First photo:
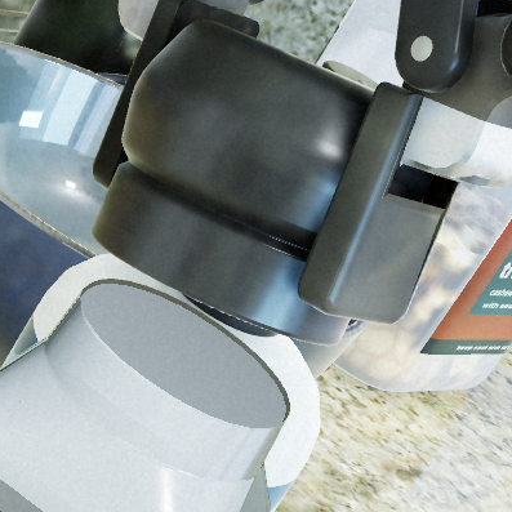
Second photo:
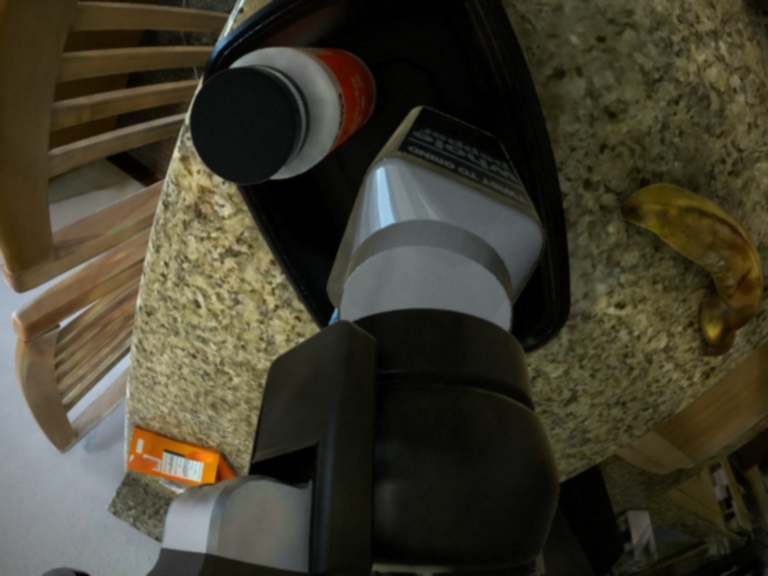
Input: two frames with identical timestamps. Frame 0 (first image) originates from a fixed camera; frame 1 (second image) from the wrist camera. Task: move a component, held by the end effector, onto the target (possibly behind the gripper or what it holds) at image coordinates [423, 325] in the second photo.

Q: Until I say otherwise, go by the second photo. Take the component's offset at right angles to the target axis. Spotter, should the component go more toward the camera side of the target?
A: Yes
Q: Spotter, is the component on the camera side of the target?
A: No
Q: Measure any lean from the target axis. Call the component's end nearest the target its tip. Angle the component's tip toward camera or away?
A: away
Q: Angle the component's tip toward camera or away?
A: away
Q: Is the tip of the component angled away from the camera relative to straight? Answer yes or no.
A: no
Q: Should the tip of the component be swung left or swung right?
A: It should be swung right.
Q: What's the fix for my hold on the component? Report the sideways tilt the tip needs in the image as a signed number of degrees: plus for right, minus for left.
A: 6°
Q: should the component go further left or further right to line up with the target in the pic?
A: further left
